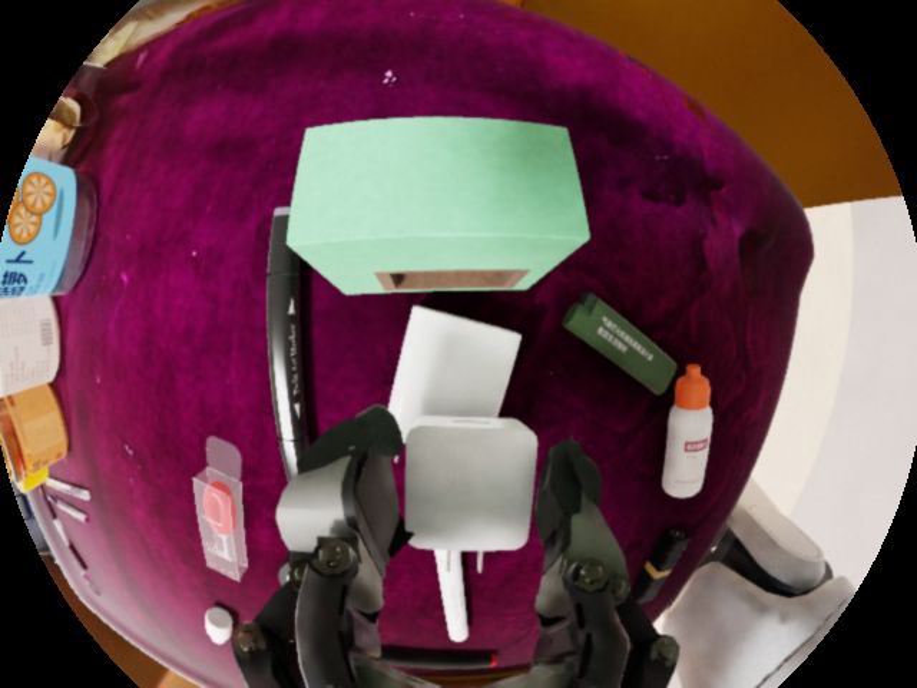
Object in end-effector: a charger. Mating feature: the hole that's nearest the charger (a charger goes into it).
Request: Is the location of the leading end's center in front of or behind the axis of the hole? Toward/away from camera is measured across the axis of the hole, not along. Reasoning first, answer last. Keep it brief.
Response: Leading end at (471, 421), hole at (451, 280)
Gap along the axis ≈ 53.0 mm
Pushed straight in, it lands at (465, 275)
Its miss has a component of 4.1 px toward the viewer
Scale that way ≈ 0.7 px/mm
Offset = 4.1 / 0.7 = 5.9 mm
So: in front

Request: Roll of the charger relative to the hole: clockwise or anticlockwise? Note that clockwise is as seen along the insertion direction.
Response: anticlockwise

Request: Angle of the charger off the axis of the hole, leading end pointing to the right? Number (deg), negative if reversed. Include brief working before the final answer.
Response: Leading end at (471, 421)
50 mm back along its center line: (465, 543)
If it were straight, that would be at (475, 542)
The difference has a component of 10.2 px to the left
At about 2.56 px/mm, that's 10.2 / 2.56 = 4.0 mm
Its back end leans asin(4.0 / 50) = 5° that way, so its leading end points to the right
So: +5

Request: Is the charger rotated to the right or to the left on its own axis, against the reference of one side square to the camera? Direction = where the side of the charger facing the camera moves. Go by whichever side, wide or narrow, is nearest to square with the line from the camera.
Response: right

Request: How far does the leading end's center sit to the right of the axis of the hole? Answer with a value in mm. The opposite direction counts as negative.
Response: +5.3

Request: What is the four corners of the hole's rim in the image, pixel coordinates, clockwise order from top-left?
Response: (389, 273), (515, 271), (502, 286), (396, 289)

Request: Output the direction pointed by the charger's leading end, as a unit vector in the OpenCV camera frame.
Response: [0.04, -1.00, 0.07]
